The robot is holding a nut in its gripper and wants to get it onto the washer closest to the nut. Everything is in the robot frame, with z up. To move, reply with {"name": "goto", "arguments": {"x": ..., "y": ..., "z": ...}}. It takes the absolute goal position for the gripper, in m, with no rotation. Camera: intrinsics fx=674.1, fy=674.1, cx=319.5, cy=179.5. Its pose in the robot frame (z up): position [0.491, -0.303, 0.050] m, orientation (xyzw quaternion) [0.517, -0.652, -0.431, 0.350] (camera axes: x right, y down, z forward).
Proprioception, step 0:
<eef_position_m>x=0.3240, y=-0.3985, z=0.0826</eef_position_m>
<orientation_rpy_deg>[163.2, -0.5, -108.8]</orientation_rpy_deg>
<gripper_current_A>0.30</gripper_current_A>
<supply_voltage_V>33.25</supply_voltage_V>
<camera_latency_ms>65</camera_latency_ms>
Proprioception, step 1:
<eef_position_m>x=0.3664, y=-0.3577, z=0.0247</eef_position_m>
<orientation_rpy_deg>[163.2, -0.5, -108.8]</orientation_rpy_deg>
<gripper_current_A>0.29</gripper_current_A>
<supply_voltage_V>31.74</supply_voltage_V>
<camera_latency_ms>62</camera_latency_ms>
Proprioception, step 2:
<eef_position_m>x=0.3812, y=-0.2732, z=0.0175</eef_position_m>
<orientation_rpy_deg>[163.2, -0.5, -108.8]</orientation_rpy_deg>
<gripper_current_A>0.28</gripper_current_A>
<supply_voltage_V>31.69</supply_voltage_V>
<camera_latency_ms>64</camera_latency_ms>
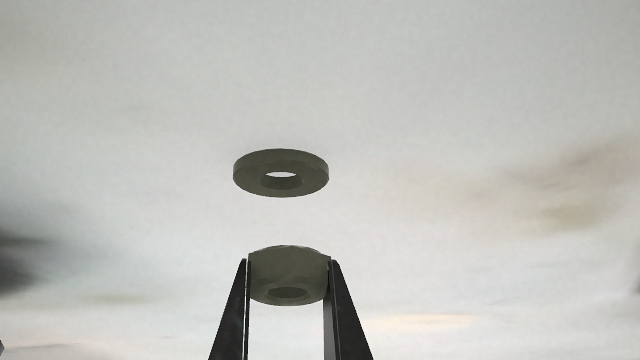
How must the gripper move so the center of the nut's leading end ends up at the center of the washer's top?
{"name": "goto", "arguments": {"x": 0.3825, "y": -0.2721, "z": 0.0032}}
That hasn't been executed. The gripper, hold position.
{"name": "goto", "arguments": {"x": 0.3812, "y": -0.2732, "z": 0.0175}}
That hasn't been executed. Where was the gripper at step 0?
x=0.3240, y=-0.3985, z=0.0826
